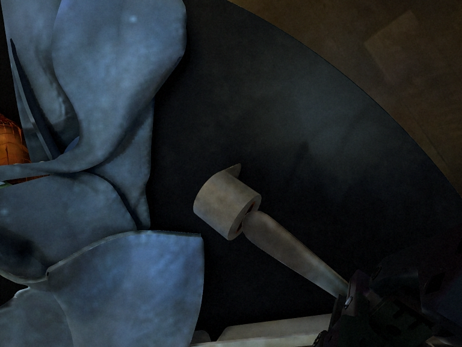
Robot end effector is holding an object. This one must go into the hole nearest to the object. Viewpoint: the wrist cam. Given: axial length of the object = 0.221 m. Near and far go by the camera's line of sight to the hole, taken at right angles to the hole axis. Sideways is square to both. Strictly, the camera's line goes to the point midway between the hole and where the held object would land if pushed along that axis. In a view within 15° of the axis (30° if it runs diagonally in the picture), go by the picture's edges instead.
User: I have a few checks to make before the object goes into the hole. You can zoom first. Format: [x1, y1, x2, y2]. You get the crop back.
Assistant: [180, 140, 340, 300]
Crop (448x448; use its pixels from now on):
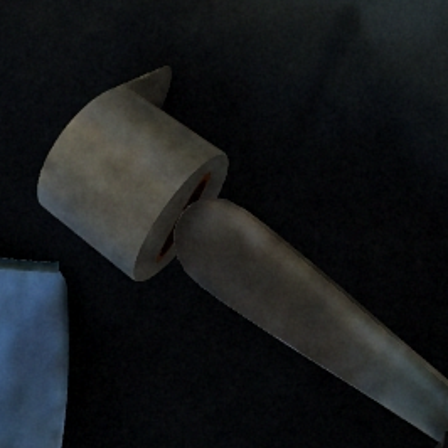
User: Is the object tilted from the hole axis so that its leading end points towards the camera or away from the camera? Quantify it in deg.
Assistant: away, 1°
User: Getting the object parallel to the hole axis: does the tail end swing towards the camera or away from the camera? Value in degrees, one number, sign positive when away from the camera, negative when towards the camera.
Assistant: 1
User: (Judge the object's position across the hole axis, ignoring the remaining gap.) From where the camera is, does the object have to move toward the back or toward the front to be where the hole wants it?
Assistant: back
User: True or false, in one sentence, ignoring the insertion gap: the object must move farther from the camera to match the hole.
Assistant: True, it must move farther from the camera.
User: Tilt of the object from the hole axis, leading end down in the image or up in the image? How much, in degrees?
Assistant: 0°
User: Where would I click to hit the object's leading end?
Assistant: (180, 216)
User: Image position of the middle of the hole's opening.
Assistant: (183, 218)
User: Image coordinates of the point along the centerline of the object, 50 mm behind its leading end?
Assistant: (370, 359)
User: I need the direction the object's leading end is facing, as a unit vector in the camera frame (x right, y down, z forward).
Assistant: [-0.76, -0.52, 0.40]
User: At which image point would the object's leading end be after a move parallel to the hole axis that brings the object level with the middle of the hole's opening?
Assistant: (178, 215)
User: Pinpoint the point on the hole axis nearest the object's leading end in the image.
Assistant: (184, 219)
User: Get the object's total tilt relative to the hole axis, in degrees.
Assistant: 1°
